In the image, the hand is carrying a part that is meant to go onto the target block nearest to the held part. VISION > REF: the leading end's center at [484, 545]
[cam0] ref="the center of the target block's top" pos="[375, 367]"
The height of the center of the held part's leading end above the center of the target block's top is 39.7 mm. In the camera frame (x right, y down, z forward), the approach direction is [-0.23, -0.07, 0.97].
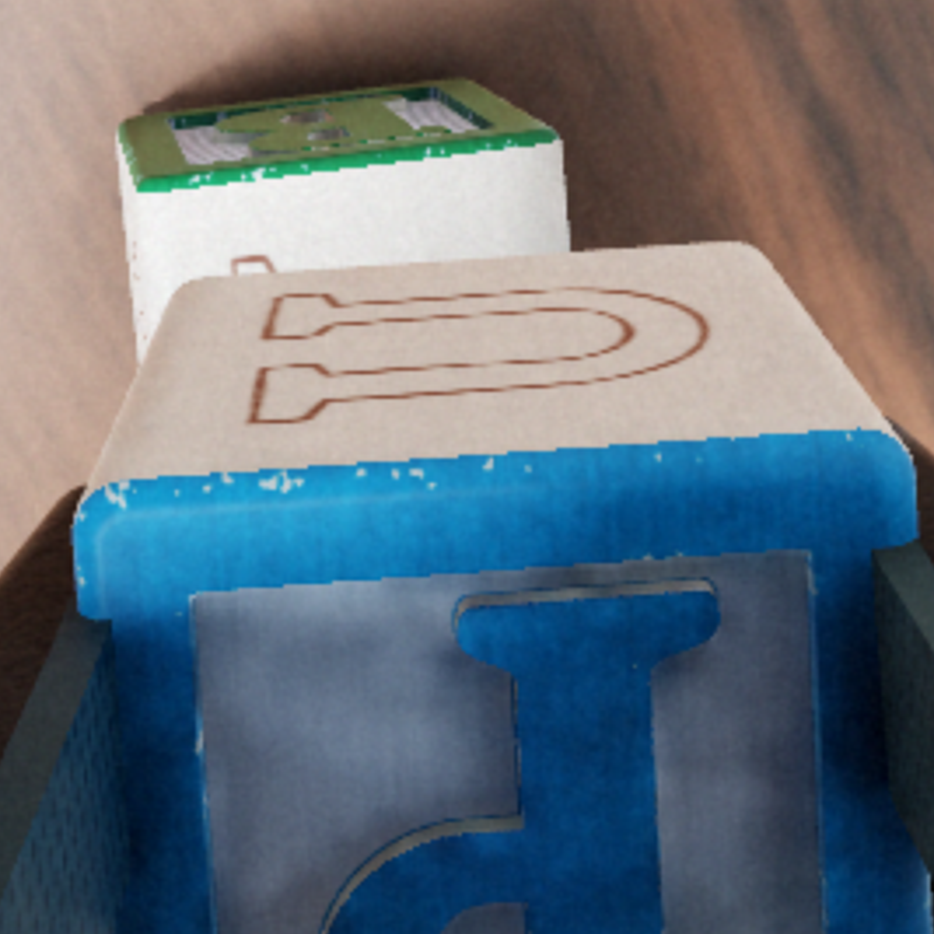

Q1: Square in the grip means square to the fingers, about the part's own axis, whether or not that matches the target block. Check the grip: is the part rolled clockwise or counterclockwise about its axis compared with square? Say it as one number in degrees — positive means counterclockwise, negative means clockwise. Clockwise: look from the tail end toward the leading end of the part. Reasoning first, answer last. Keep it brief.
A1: Across its leading end, its midline runs from [185, 567] to [780, 524]
Square in the fingers, that would run from [185, 573] to [780, 518]
So it's rolled about 1° clockwise
Answer: -1
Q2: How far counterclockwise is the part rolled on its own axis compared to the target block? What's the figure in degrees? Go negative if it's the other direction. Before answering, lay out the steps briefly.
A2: Across its leading end, its midline runs from [185, 567] to [780, 524]
Matched to the target block, that would run from [186, 574] to [780, 516]
So it's rolled about 2° clockwise
Answer: -2
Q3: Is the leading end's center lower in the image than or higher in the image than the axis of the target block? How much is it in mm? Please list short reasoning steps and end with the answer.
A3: Leading end at [484, 545], target block at [375, 367]
Gap along the axis ≈ 39.7 mm
Pushed straight on, it lands at [355, 345]
Its miss has a component of 23.8 px toward the top of the picture
Scale that way ≈ 13.98 px/mm
Offset = 23.8 / 13.98 = 1.7 mm
Answer: 1.7 mm higher
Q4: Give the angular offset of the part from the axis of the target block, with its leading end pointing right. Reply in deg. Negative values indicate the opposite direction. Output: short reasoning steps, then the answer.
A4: Leading end at [484, 545]
30 mm back along its center line: [518, 862]
If it were straight, that would be at [670, 834]
The difference has a component of 149.5 px left
At about 26.5 px/mm, that's 149.5 / 26.5 = 5.6 mm
Its tail end leans asin(5.6 / 30) = 11° that way, so its leading end points right
Answer: +11
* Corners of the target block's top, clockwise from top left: [137, 181], [563, 127], [597, 542], [181, 615]
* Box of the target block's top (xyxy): [137, 127, 597, 615]
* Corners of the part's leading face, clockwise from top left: [163, 273], [767, 233], [792, 806], [206, 852]
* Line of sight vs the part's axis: 22°
